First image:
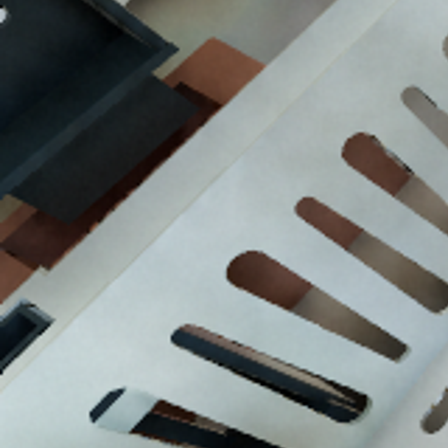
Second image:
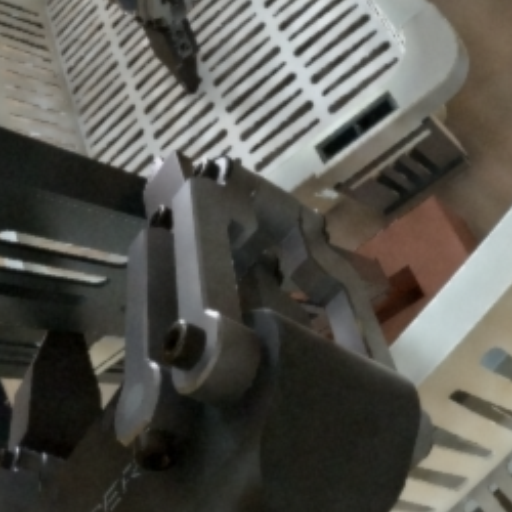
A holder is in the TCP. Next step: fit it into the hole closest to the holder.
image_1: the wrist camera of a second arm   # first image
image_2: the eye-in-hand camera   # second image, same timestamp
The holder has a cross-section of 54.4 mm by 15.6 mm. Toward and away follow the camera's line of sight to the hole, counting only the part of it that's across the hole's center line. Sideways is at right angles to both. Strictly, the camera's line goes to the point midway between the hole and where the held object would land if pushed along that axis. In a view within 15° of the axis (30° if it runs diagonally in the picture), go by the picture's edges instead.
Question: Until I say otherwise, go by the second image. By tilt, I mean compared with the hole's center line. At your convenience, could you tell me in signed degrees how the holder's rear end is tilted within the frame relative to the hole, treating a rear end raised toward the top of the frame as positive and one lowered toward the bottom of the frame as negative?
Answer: -2°

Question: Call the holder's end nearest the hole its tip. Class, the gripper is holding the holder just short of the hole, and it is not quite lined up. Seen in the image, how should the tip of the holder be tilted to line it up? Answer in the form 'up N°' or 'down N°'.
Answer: down 2°

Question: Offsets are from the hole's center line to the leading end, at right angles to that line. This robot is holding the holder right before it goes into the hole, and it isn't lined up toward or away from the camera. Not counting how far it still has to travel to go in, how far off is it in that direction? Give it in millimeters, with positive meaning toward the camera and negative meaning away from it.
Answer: -6.1 mm

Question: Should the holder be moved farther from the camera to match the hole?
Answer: No

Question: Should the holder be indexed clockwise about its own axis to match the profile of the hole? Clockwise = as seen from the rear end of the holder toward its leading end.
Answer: No

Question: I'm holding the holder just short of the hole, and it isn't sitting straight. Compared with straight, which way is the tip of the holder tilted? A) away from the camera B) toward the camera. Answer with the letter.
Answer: A

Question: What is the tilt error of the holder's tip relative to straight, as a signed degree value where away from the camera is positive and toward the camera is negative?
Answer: +2°
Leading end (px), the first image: (126, 157)
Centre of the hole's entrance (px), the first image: (114, 172)
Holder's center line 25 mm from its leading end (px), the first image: (35, 101)
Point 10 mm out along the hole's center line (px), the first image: (81, 153)
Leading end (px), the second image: (351, 309)
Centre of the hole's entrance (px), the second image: (366, 312)
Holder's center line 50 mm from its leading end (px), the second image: (294, 298)
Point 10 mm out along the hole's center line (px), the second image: (356, 310)
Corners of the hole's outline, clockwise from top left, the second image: (312, 328), (408, 264), (425, 295), (326, 358)
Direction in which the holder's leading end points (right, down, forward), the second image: [0.56, 0.18, 0.81]
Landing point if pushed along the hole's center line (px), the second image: (355, 310)
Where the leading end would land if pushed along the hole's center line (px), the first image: (139, 165)
